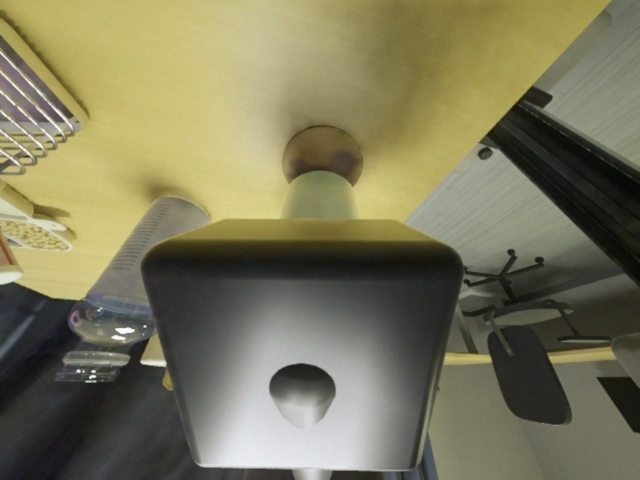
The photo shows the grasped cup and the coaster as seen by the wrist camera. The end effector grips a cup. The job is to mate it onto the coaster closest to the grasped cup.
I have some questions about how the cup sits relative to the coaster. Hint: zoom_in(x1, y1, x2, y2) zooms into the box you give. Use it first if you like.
zoom_in(220, 80, 380, 240)
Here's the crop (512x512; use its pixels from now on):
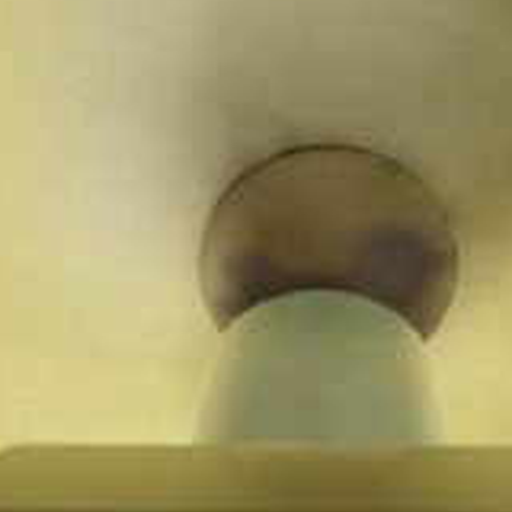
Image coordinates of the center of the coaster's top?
(327, 287)
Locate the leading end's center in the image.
(320, 392)
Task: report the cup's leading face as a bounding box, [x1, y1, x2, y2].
[209, 288, 432, 470]
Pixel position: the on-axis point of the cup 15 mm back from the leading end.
(320, 420)
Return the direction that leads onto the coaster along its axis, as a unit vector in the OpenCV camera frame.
[0.01, -0.81, 0.59]
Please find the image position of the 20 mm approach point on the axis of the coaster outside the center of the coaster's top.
(327, 323)
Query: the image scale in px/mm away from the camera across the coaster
2.6
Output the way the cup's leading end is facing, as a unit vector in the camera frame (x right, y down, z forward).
[0.01, -0.76, 0.65]
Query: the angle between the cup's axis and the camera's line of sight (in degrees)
38.2
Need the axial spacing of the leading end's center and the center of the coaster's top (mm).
27
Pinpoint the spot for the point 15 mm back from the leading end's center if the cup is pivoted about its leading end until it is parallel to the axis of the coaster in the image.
(320, 422)
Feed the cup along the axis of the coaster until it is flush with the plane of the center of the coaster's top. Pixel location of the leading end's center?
(321, 343)
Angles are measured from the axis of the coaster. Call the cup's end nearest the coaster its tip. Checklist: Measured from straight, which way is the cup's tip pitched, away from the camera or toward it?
The tip is pitched 4.4° away from the camera.
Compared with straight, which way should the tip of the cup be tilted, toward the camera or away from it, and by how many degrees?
Toward the camera, 4.4°
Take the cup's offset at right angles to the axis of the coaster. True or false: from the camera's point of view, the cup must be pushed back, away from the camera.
False
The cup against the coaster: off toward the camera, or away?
away
